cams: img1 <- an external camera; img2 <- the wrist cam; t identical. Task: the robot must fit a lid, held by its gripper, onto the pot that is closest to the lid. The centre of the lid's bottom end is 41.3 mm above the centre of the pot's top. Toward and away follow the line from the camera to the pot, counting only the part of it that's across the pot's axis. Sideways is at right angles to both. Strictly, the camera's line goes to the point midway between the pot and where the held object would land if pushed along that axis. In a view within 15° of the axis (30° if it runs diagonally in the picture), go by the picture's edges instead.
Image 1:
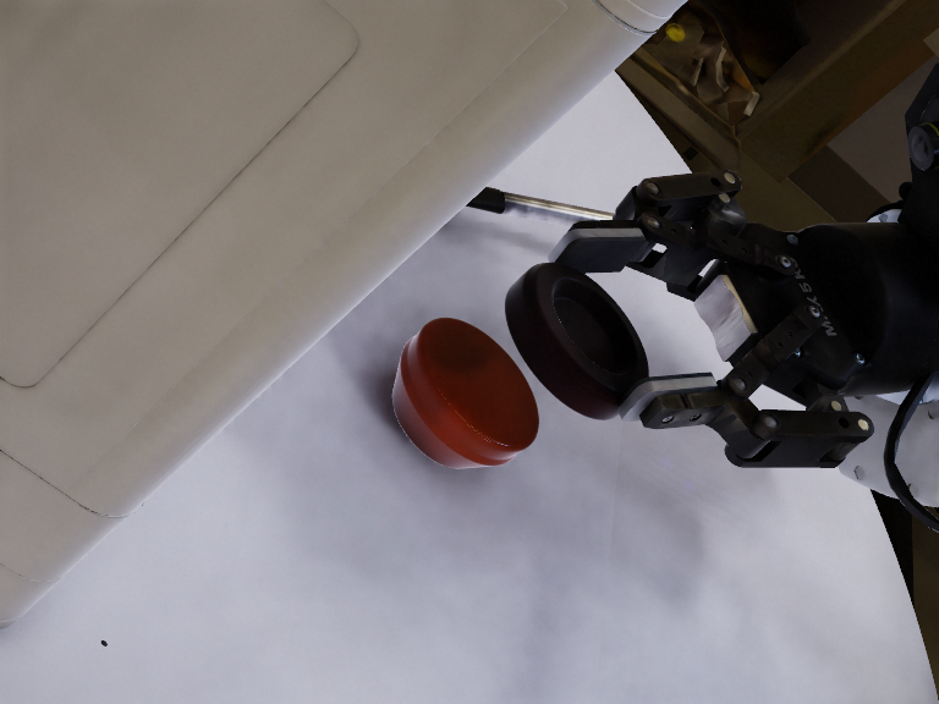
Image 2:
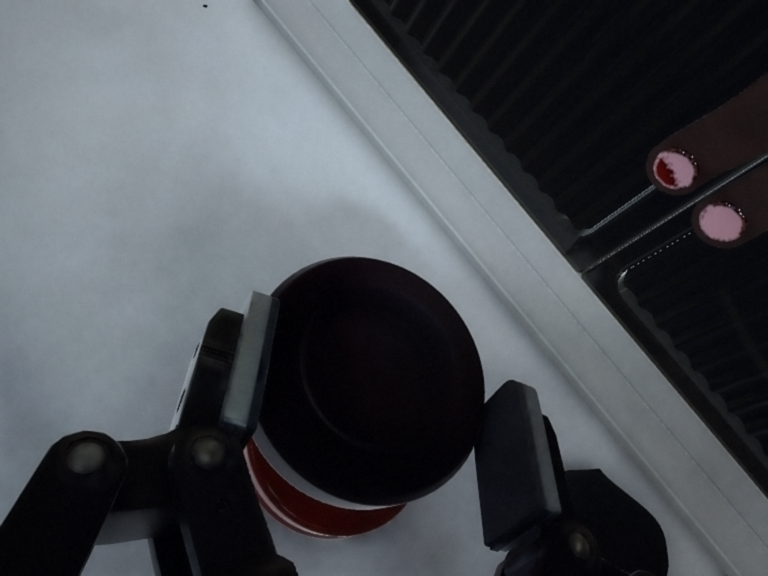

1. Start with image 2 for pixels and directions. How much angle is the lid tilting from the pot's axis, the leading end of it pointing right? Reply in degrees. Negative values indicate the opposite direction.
1

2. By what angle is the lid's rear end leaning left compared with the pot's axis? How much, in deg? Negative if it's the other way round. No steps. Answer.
1

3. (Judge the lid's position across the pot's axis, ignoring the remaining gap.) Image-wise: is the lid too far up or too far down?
Too far up

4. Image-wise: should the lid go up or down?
Down

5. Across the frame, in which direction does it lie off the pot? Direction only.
left

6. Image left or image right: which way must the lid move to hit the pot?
Image right
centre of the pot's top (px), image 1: (482,381)
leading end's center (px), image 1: (564,350)
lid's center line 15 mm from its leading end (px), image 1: (591,329)
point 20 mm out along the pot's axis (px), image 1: (515,353)
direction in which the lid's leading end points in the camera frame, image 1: [-0.67, 0.55, 0.50]
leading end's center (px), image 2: (356,384)
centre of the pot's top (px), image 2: (343,431)
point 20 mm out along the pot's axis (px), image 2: (368,416)
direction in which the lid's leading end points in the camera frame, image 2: [-0.42, 0.41, 0.81]
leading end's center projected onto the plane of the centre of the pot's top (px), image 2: (306,421)
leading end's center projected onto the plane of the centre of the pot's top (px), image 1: (494,408)
